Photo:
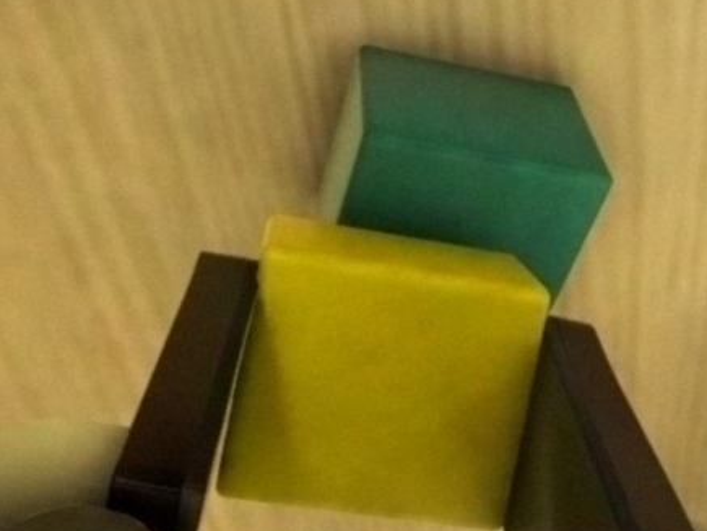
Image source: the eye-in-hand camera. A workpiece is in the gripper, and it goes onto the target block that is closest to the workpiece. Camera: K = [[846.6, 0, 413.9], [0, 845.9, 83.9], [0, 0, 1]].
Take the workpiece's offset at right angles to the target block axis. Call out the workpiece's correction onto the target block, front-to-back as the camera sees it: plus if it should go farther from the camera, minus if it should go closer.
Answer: -3.9 mm
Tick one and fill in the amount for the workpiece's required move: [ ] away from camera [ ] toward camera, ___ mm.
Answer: Toward camera, 3.9 mm
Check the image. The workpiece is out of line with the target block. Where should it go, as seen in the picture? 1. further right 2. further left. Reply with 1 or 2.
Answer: 1
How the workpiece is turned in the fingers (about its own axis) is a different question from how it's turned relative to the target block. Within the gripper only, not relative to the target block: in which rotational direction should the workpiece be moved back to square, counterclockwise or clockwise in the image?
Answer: Clockwise
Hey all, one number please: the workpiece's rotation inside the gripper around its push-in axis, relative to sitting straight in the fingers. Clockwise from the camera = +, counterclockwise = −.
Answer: -2°
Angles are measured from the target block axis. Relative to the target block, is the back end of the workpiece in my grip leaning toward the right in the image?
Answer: Yes
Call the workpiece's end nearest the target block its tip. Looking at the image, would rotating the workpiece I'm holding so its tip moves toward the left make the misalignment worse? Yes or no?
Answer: Yes
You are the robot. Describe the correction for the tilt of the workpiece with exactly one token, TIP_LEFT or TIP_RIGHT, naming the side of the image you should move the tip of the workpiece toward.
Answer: TIP_RIGHT
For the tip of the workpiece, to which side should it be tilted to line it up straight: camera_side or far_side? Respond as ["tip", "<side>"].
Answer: ["tip", "camera_side"]
